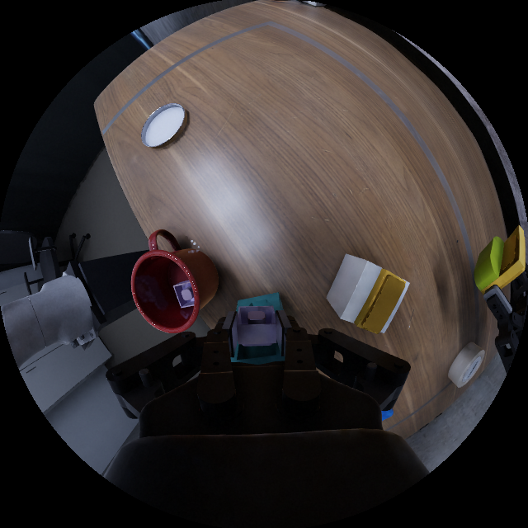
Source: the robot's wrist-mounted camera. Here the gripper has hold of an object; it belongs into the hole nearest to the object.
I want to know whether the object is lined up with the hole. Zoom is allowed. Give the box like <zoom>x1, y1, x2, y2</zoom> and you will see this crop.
<zoom>220, 290, 320, 390</zoom>
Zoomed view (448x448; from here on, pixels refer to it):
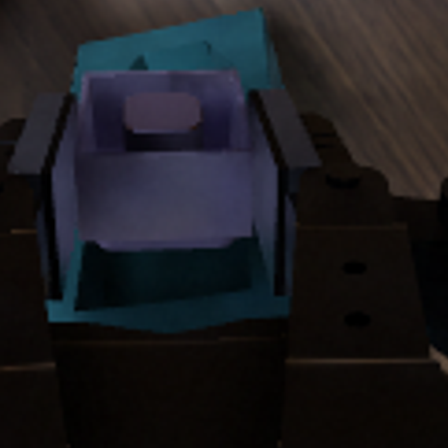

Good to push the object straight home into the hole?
No. Tilt the object's tail end 17° left and 6° towards the camera, pivoting on its leading end. Turn it 5° clockwise, as seen from its tail end. Move the object 2.4 mm left. Then slide it straight in.

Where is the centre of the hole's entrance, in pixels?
(163, 234)

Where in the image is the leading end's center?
(165, 208)

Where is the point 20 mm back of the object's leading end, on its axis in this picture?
(162, 126)

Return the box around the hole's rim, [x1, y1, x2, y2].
[73, 161, 251, 311]

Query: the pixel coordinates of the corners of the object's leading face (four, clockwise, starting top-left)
(102, 173), (225, 169), (237, 247), (95, 251)

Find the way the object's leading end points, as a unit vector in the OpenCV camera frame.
[0.01, 0.97, 0.25]

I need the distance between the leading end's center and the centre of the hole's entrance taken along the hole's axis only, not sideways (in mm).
7.3 mm

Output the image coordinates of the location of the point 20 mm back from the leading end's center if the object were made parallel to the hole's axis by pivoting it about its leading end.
(135, 140)

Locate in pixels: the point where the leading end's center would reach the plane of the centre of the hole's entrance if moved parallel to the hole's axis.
(174, 231)
